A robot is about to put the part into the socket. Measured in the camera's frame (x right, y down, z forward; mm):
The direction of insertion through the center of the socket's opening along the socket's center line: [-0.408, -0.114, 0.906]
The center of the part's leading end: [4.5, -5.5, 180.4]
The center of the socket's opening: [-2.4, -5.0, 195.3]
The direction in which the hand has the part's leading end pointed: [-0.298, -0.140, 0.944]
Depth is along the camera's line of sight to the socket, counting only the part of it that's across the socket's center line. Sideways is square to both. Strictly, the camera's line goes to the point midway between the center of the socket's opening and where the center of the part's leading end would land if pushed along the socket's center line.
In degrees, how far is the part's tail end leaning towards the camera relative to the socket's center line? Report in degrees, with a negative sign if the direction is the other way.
+6

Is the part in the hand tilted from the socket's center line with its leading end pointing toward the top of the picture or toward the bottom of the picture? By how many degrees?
Up, 3°

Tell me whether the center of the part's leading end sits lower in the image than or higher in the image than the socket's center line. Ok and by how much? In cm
Higher, 0.2 cm
